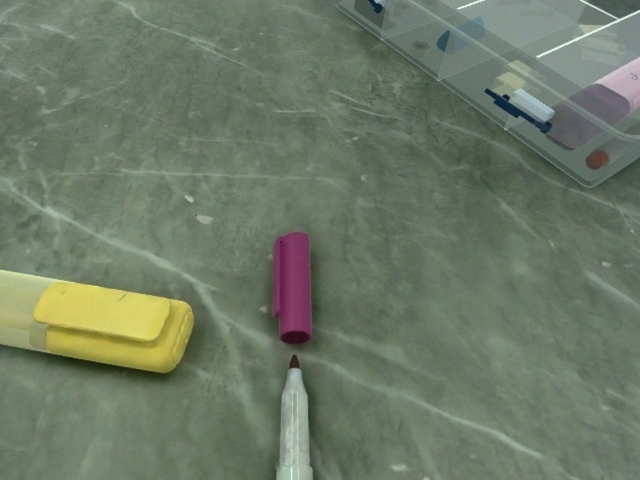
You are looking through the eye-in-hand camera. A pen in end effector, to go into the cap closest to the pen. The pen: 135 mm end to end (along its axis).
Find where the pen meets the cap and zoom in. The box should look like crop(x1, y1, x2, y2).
crop(240, 300, 390, 450)
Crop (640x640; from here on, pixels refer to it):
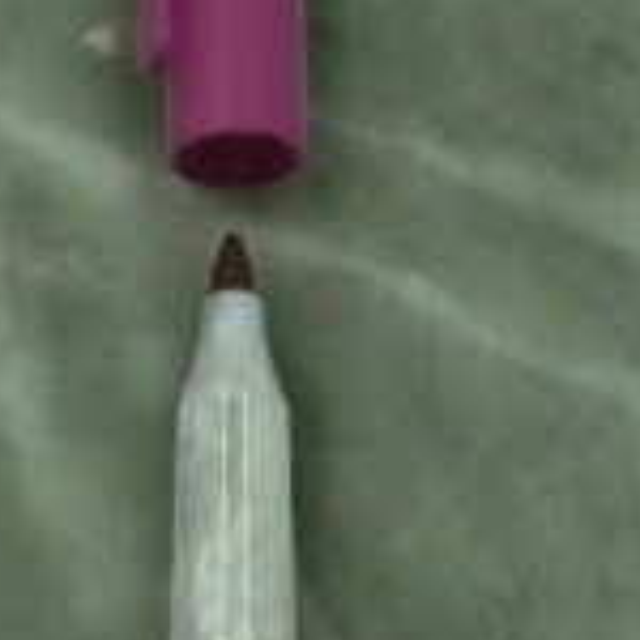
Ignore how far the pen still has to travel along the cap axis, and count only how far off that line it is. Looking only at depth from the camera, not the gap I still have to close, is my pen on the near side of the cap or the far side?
It's on the far side.
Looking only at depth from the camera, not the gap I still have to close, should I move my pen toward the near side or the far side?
Toward the near side.
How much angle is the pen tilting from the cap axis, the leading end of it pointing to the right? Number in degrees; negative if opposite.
+1
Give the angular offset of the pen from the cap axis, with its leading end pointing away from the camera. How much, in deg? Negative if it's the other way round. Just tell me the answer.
+3
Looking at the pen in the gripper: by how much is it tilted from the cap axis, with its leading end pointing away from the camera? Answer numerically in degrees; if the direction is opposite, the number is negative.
+3
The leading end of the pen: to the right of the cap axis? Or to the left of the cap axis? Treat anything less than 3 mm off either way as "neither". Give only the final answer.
neither
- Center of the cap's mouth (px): (237, 160)
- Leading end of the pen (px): (232, 235)
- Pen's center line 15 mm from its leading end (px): (232, 425)
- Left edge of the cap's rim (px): (176, 162)
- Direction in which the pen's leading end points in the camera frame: [-0.03, -0.76, 0.65]
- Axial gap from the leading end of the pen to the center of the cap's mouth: 5.5 mm
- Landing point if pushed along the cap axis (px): (231, 169)
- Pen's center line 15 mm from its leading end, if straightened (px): (235, 429)
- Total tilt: 3°
